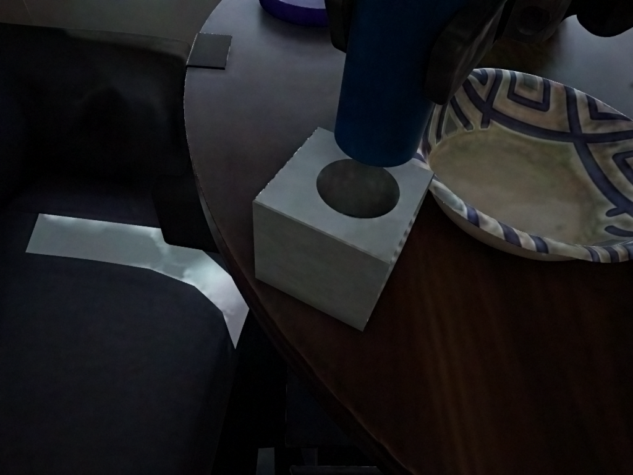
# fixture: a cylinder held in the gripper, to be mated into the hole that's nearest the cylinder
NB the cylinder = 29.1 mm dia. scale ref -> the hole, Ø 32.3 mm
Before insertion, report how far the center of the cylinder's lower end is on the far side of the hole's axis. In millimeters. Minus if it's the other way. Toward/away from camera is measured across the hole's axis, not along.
1.5
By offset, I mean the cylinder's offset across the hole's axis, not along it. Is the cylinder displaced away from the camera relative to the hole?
Yes
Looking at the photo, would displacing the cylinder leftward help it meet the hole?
Yes
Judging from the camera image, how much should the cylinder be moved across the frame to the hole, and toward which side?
2.0 mm toward the left
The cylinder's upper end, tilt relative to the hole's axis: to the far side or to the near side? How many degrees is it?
1° to the near side
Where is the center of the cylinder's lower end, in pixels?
x=375, y=140
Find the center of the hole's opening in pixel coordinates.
x=358, y=186
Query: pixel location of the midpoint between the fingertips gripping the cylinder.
x=383, y=53
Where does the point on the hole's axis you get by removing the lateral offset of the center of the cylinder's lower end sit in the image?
x=369, y=141
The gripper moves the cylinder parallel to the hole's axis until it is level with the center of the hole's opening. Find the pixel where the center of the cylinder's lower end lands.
x=364, y=185
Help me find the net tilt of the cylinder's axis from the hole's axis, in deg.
1
